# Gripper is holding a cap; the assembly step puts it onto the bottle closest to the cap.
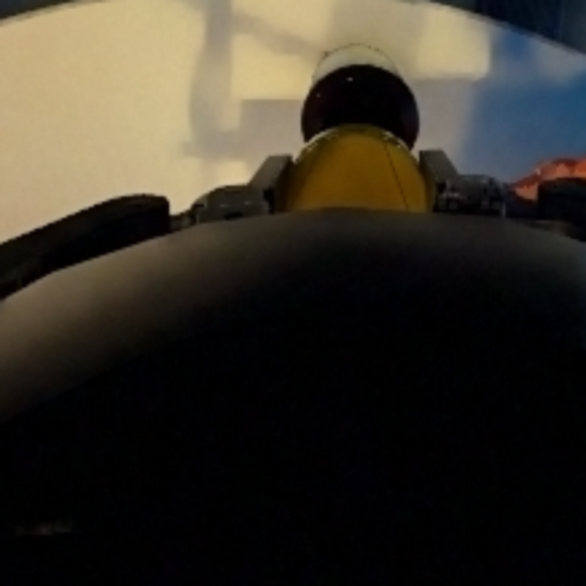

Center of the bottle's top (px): (363, 142)
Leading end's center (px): (355, 188)
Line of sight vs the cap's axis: 17°
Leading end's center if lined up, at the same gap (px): (367, 177)
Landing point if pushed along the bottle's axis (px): (353, 151)
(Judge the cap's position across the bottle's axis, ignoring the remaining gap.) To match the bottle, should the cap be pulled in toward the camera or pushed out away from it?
Pulled in
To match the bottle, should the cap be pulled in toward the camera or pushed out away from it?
Pulled in
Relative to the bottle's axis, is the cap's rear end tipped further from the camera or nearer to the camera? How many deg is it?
Nearer, 5°
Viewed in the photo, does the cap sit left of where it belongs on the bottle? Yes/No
Yes
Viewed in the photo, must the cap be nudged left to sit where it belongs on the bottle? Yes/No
No
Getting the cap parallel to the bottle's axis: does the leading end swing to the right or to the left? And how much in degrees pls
0°
